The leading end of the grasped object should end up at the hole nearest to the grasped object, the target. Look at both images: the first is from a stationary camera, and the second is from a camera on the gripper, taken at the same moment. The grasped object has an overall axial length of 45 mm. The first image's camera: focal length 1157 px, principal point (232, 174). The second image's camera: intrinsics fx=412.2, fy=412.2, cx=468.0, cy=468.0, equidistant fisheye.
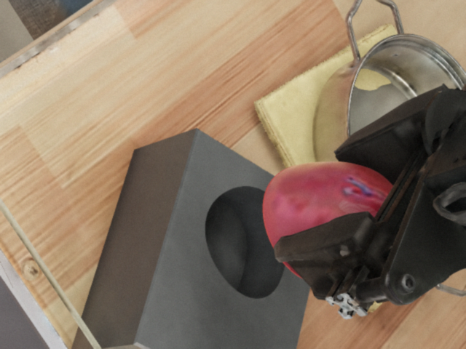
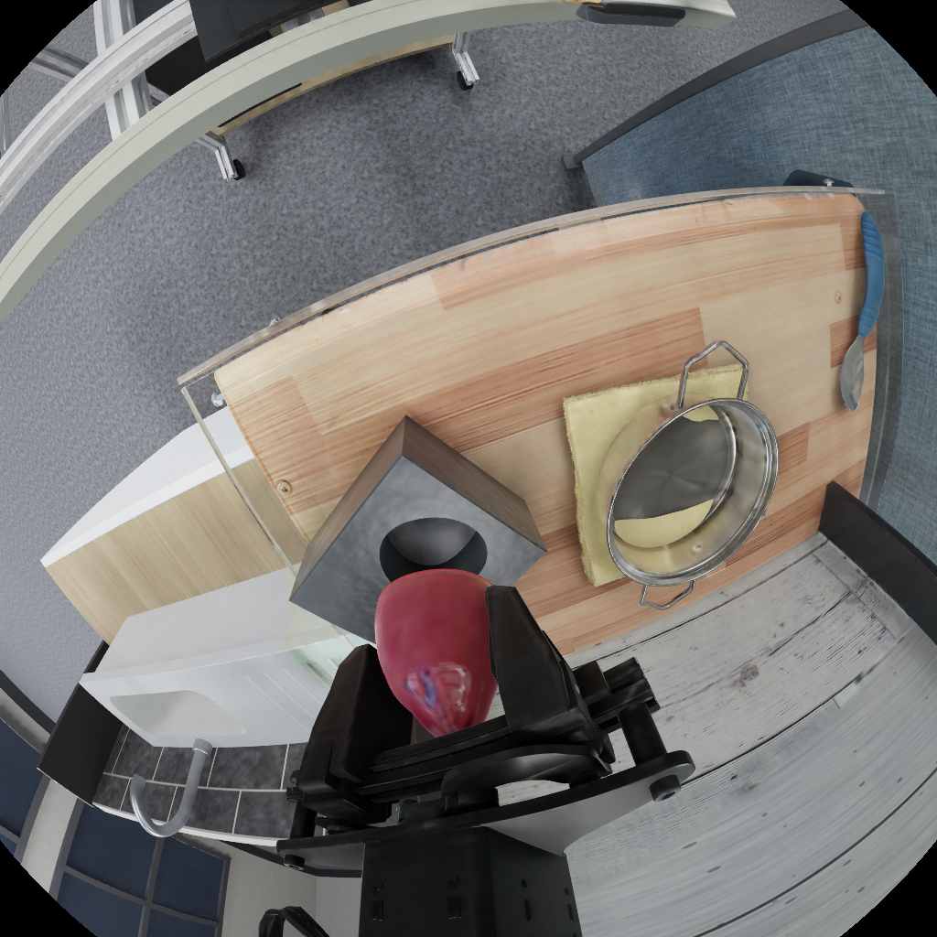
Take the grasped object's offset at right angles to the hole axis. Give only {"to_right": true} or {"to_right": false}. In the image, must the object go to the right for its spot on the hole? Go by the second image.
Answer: {"to_right": false}
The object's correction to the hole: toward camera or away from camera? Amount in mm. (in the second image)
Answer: Away from camera, 2.3 mm.
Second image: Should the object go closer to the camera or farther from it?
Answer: Farther
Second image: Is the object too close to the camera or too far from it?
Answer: Too close
